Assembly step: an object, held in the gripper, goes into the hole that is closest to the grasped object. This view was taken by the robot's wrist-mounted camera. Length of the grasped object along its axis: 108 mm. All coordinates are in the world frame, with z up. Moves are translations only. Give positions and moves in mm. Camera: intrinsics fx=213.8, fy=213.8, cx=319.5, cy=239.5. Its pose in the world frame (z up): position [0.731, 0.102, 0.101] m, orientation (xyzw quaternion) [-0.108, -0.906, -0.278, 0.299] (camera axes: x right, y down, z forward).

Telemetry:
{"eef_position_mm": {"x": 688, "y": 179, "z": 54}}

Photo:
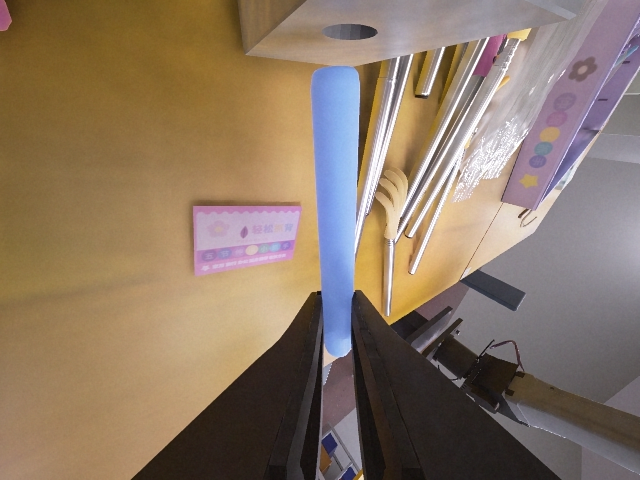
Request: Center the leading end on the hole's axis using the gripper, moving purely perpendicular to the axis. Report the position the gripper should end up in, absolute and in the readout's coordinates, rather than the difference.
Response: {"x": 684, "y": 179, "z": 54}
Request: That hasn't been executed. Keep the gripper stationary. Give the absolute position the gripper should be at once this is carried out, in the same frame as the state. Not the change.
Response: {"x": 688, "y": 179, "z": 54}
